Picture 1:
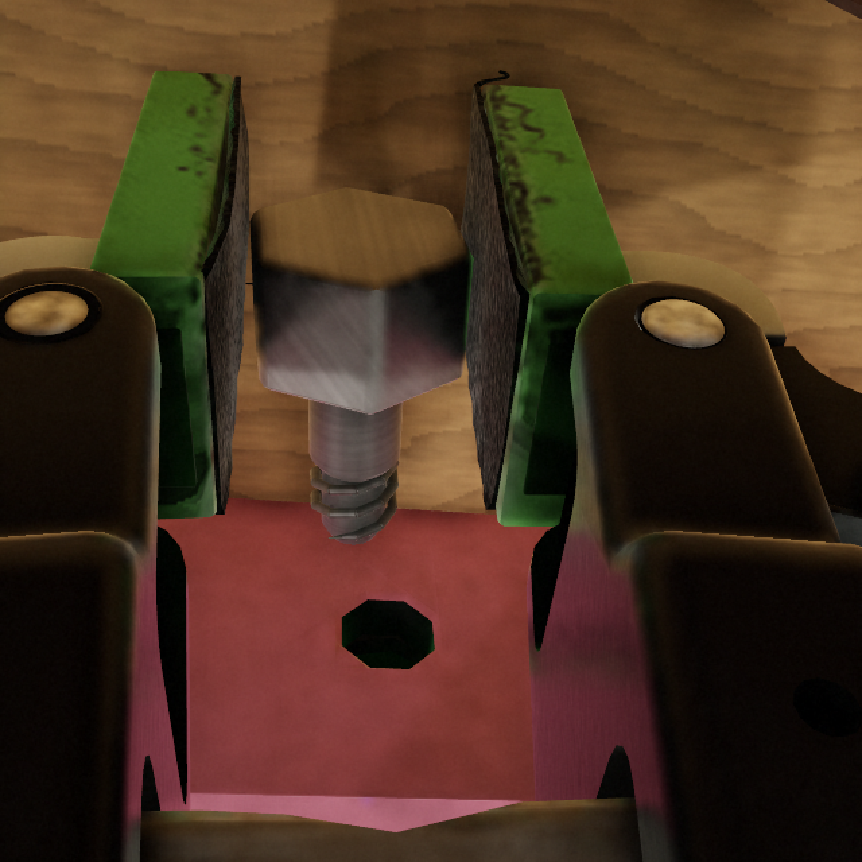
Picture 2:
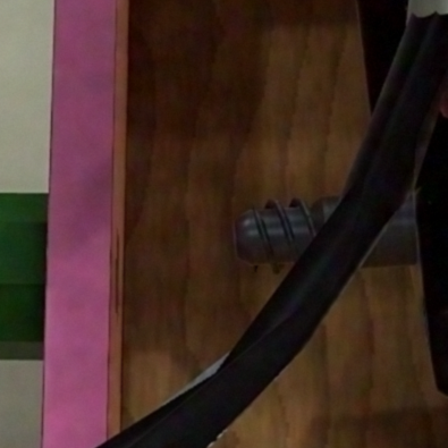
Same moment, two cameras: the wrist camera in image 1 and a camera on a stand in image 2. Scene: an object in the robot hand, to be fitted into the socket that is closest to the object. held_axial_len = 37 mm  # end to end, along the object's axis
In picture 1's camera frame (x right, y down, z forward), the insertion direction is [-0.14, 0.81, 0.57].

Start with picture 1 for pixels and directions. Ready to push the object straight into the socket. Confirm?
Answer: Not yet. Swing the object's back end 5° right, pivoting on its leading end. Shift the object 6 mm right. Then push it straight in.
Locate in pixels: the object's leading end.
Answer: (353,531)
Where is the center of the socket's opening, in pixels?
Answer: (388,628)
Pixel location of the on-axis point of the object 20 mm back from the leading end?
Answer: (356,383)
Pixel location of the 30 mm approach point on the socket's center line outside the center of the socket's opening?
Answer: (422,430)
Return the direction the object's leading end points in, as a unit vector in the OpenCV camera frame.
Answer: [-0.06, 0.82, 0.57]
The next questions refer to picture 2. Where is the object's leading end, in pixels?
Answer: (234,239)
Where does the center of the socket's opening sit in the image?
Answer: (117,276)
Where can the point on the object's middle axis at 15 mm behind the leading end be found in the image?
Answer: (350,231)
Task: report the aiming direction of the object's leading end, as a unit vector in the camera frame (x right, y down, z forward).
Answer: [-1.00, 0.06, 0.03]
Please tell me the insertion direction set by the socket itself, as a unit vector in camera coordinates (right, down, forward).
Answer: [-1.00, -0.01, 0.08]
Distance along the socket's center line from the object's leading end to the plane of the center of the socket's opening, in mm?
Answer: 15 mm
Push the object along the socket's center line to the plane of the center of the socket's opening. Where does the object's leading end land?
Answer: (118,238)
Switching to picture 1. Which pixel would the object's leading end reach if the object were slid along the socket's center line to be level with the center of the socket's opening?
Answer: (340,624)
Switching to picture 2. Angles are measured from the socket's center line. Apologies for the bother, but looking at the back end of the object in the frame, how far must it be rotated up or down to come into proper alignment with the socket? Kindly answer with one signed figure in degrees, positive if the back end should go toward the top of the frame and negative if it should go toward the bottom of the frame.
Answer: -4°
